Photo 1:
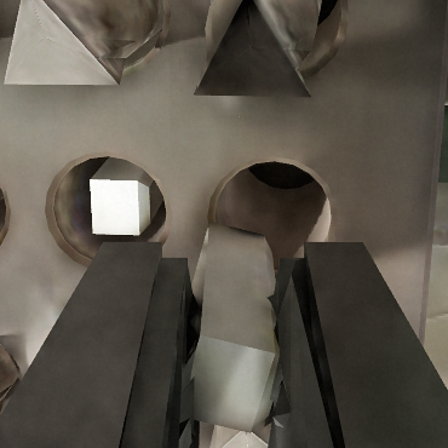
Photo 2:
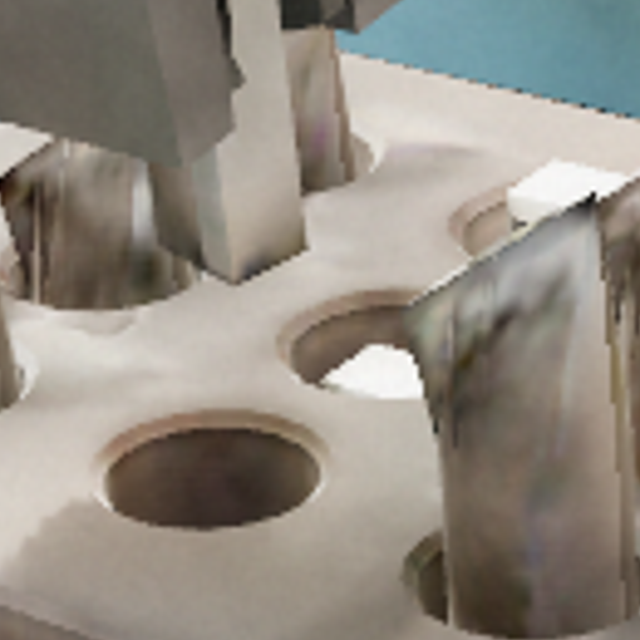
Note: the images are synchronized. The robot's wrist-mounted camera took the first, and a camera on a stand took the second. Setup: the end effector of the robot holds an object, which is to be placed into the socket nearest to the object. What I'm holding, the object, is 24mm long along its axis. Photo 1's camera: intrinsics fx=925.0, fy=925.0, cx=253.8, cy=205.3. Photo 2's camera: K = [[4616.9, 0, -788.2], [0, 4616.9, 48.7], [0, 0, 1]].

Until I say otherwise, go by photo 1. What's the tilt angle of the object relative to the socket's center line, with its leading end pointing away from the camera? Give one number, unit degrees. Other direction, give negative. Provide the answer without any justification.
2.8
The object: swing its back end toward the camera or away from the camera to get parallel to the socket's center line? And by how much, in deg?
away, 2.8 degrees
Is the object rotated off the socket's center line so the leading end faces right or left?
left
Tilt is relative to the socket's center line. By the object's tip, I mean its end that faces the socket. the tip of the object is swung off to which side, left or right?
left
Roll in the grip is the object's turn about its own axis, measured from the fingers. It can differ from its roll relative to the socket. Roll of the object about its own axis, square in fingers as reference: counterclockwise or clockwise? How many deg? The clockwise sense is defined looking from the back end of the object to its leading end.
clockwise, 15.0 degrees
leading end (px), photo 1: [233, 260]
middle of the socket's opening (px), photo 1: [272, 218]
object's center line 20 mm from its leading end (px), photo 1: [232, 361]
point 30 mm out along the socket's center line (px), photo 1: [246, 360]
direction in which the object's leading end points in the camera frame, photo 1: [-0.02, -0.29, 0.96]
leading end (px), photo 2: [228, 252]
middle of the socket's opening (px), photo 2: [210, 469]
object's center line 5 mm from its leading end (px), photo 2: [218, 173]
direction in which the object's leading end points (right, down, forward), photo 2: [0.21, 0.86, 0.46]
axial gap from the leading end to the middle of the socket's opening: 12.1 mm
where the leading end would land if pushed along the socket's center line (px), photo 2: [245, 449]
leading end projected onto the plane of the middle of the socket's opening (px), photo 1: [245, 215]
